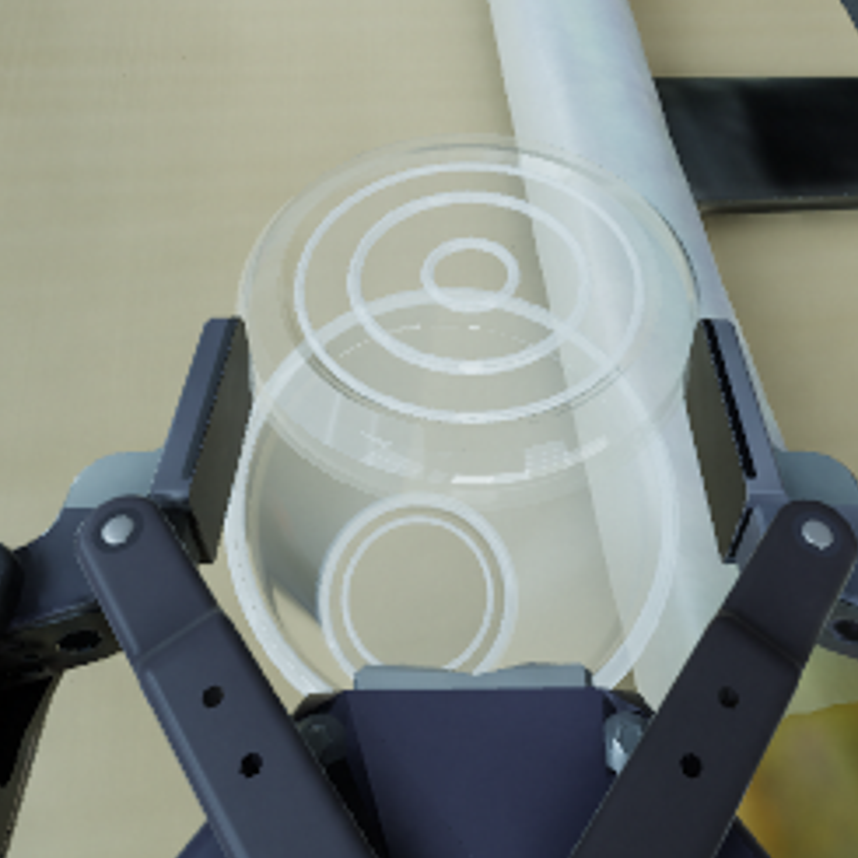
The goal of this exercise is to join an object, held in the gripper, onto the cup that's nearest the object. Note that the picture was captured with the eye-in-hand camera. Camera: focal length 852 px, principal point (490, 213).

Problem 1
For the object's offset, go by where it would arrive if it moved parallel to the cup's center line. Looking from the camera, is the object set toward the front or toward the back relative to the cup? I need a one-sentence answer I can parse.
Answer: It is set toward the back.
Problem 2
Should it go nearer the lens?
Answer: Yes
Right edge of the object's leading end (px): (699, 343)
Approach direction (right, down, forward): [-0.14, 0.56, 0.82]
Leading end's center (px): (470, 299)
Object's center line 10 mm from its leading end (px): (470, 267)
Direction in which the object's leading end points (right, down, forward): [-0.02, 0.73, 0.68]
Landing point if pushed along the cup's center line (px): (462, 330)
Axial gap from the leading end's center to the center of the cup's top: 14.8 mm
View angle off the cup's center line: 18°
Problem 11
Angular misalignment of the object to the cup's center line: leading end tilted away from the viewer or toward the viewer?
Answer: Toward
